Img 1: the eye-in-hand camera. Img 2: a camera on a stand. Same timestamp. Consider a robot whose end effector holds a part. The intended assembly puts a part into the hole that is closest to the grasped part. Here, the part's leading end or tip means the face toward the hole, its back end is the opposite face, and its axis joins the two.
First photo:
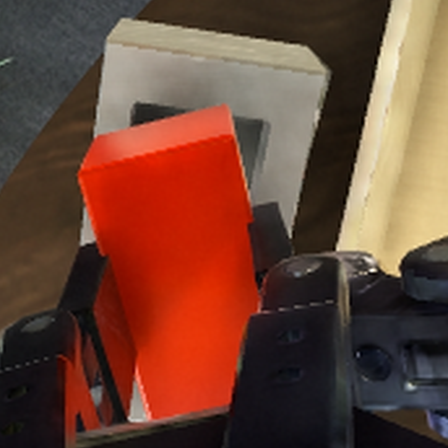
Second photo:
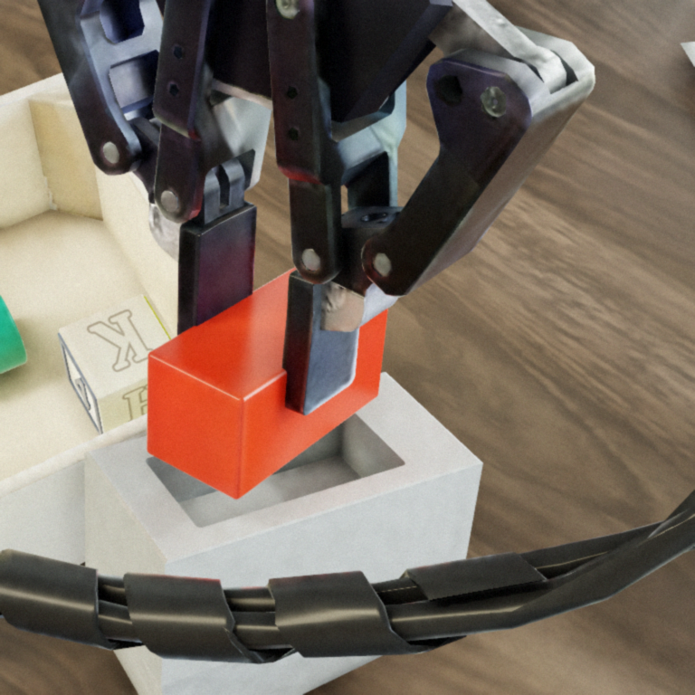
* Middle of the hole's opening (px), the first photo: (180, 241)
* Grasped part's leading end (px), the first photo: (192, 250)
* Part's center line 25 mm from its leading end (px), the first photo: (190, 294)
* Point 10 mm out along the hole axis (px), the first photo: (178, 256)
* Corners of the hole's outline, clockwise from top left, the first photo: (132, 100), (272, 121), (222, 367), (97, 347)
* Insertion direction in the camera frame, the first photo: [0.07, -0.37, 0.93]
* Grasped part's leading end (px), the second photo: (266, 424)
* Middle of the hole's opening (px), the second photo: (276, 461)
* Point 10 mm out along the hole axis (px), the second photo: (279, 430)
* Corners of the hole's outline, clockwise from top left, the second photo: (143, 459), (345, 403), (407, 464), (197, 529)
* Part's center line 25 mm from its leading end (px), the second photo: (273, 342)
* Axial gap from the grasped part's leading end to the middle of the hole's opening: 10.8 mm
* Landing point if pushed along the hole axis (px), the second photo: (264, 458)
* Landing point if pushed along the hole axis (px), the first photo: (193, 233)
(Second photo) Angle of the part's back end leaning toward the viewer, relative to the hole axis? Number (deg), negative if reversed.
1
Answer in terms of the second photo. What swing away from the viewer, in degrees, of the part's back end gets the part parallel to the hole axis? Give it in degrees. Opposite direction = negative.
1
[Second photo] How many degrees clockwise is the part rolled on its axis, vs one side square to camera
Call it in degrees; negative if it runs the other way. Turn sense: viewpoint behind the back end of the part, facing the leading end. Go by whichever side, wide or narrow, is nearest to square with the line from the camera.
36
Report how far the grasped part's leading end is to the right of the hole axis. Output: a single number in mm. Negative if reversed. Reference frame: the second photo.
-3.3
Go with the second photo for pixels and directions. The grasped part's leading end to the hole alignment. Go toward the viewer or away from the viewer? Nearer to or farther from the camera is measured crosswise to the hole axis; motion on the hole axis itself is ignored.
Toward
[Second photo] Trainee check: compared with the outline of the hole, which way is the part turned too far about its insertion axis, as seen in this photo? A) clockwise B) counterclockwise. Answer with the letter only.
B
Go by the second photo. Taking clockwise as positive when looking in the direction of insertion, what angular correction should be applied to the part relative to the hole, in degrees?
23°
